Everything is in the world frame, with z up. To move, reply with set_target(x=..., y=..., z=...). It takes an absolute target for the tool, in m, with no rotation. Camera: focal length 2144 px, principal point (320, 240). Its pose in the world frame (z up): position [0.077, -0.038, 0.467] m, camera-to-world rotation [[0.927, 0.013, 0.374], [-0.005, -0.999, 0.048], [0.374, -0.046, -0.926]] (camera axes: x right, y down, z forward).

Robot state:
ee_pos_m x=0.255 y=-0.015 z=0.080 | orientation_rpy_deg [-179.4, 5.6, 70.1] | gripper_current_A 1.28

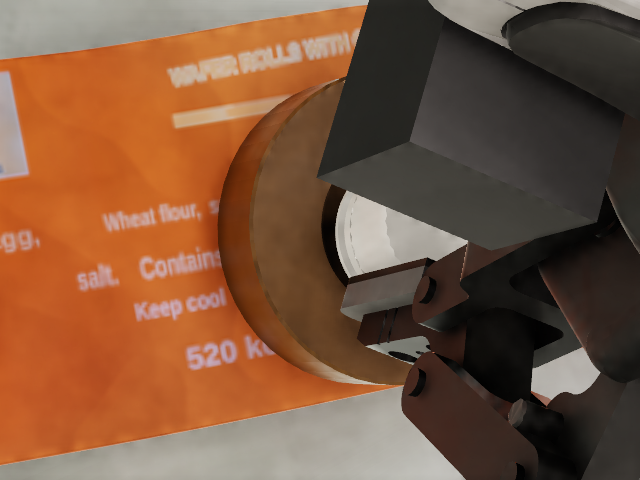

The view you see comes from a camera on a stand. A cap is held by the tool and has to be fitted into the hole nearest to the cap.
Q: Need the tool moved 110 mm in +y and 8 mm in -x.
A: set_target(x=0.247, y=0.095, z=0.080)

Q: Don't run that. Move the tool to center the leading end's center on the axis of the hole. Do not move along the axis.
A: set_target(x=0.254, y=-0.013, z=0.080)

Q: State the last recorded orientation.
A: [-179.4, 5.6, 70.1]
